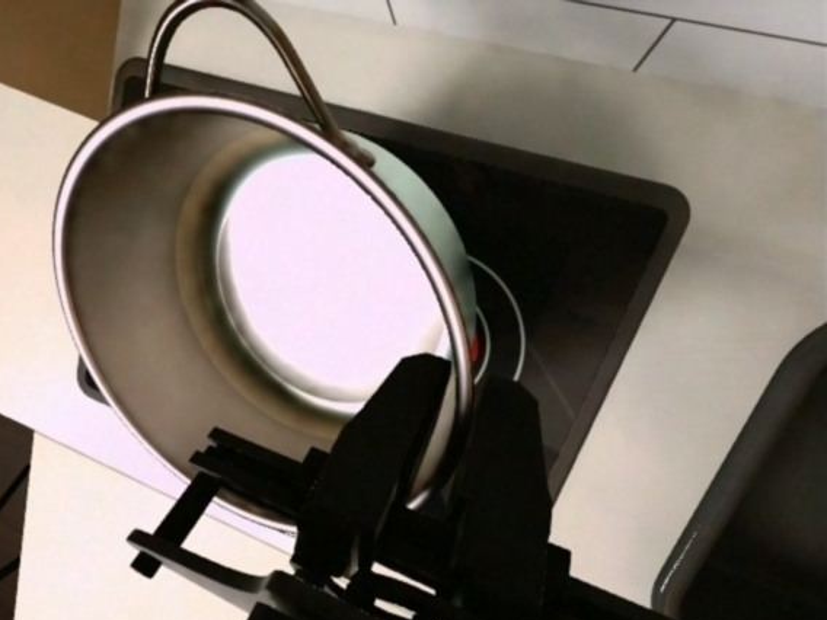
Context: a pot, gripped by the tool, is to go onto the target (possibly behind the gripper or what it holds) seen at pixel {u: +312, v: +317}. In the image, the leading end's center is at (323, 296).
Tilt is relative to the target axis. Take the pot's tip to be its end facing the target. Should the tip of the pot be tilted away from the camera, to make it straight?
Yes
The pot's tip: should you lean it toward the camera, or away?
away
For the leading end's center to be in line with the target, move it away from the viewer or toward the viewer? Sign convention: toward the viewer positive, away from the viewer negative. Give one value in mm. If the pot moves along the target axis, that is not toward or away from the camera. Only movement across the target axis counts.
-29
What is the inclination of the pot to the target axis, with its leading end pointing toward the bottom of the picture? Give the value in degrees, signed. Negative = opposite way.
-15
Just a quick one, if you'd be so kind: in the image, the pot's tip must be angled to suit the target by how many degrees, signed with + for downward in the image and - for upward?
+15°
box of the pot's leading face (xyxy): [212, 148, 458, 409]
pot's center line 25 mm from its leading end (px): (287, 324)
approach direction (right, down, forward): [0.26, -0.17, 0.95]
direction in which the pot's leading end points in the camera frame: [0.37, -0.44, 0.82]
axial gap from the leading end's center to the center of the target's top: 55 mm
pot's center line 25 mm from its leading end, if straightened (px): (294, 301)
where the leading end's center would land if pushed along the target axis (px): (362, 290)
